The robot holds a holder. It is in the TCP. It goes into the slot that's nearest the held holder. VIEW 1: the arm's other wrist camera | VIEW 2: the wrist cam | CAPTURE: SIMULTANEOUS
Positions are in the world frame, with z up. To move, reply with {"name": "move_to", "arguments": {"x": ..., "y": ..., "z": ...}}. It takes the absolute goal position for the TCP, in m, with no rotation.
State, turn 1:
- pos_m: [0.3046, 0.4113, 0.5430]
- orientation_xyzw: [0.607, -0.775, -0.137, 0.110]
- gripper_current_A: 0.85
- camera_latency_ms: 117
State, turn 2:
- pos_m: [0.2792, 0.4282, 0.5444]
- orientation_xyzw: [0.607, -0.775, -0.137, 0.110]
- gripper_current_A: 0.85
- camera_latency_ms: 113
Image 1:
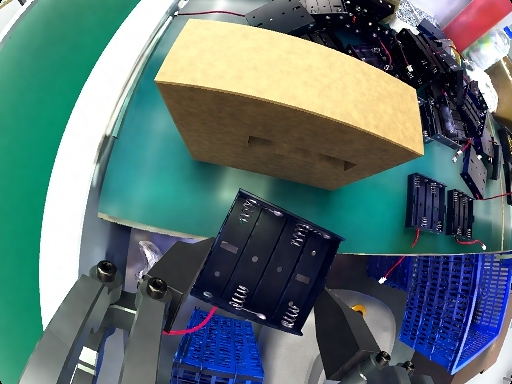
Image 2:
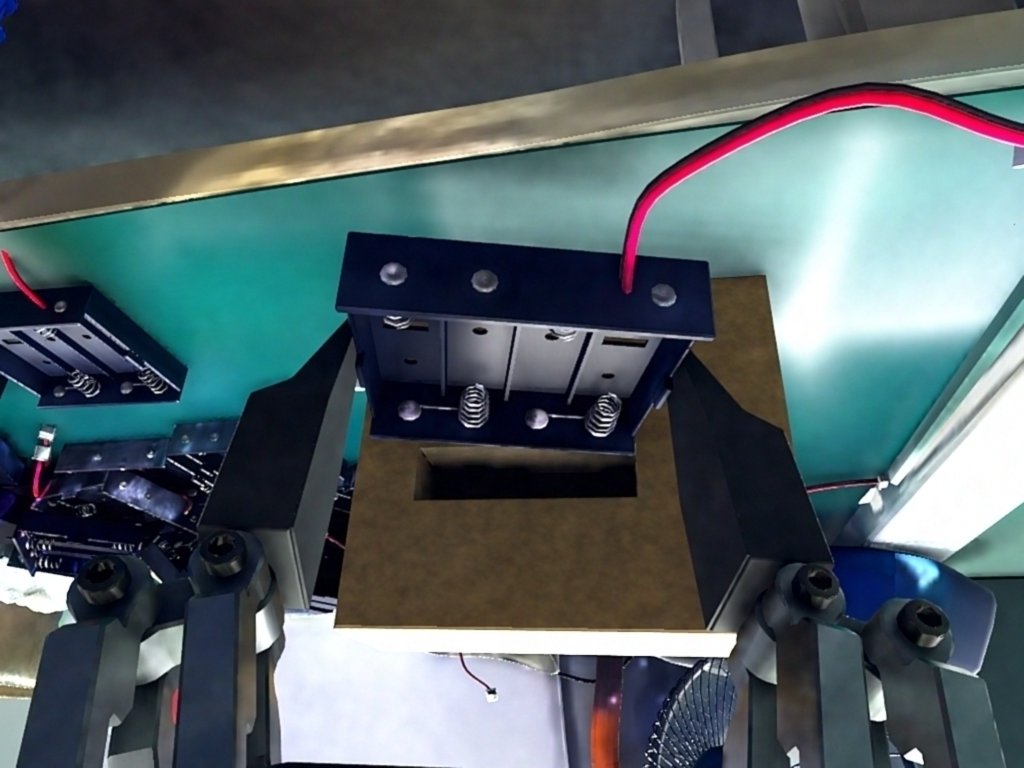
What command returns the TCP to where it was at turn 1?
{"name": "move_to", "arguments": {"x": 0.3046, "y": 0.4113, "z": 0.5430}}
